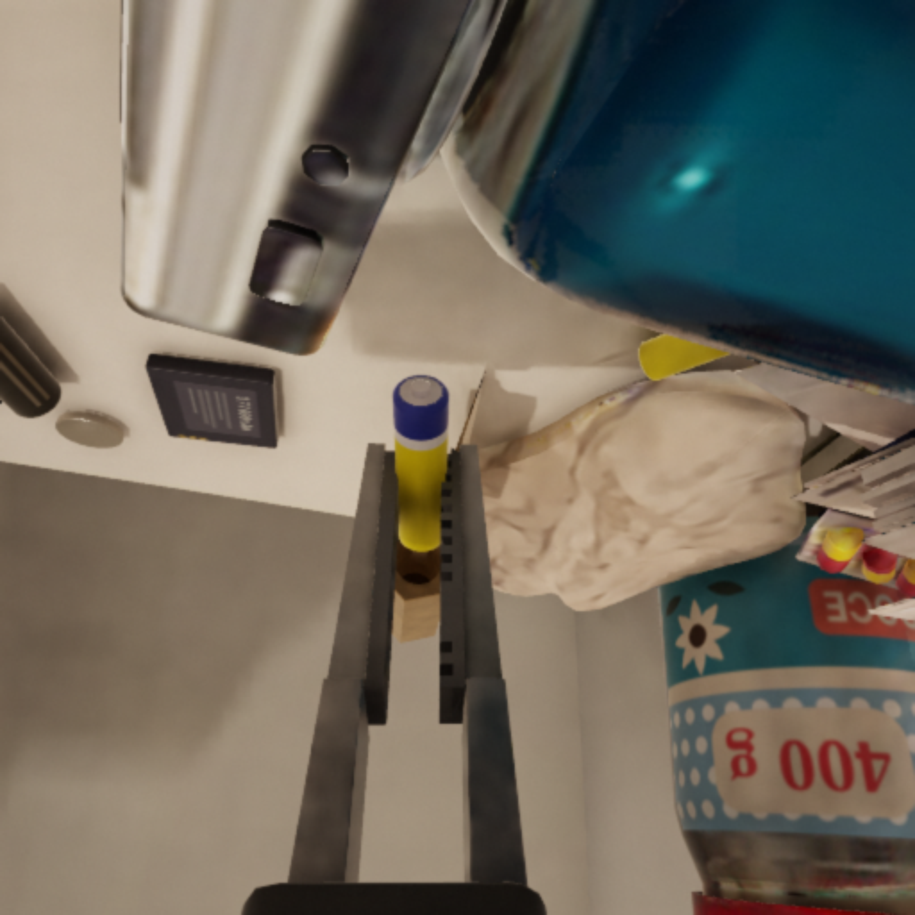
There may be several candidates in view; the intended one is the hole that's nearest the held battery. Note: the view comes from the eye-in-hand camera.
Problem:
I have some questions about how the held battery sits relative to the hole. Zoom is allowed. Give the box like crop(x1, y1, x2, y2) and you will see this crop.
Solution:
crop(270, 400, 490, 620)
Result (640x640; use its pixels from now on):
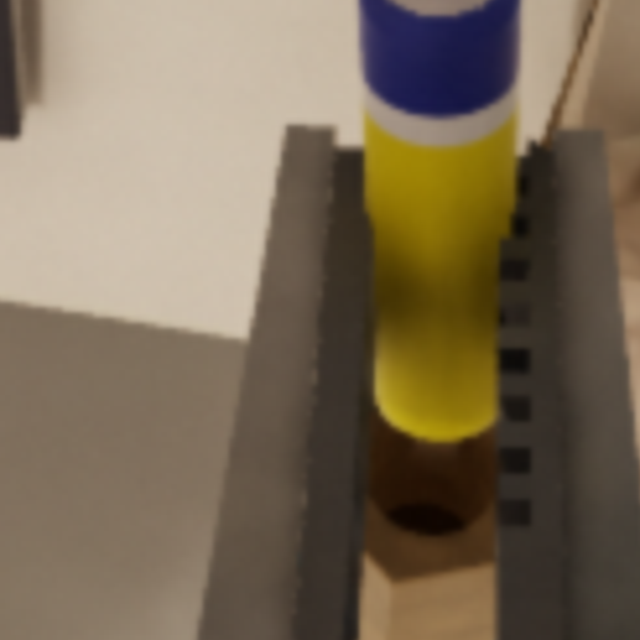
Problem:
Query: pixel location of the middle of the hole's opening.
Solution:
(432, 469)
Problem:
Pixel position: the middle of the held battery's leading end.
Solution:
(442, 393)
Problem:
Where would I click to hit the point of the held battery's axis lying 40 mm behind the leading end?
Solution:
(439, 7)
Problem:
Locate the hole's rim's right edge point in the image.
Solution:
(500, 478)
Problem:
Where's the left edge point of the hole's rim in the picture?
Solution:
(364, 460)
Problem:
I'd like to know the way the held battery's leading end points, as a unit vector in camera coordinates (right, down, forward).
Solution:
[-0.03, 0.68, 0.73]
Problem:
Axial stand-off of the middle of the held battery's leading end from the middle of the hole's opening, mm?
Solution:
11.7 mm
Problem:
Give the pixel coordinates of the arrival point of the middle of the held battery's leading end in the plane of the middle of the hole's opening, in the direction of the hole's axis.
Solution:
(435, 443)
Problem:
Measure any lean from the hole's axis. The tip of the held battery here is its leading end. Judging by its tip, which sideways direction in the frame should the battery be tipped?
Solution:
Left
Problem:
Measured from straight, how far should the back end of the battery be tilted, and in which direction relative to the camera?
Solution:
16°, toward the camera
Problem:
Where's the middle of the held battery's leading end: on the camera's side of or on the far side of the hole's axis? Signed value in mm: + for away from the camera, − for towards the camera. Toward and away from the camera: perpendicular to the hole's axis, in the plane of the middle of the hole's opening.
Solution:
2.2
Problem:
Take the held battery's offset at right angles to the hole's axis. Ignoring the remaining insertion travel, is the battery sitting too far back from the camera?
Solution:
Yes.
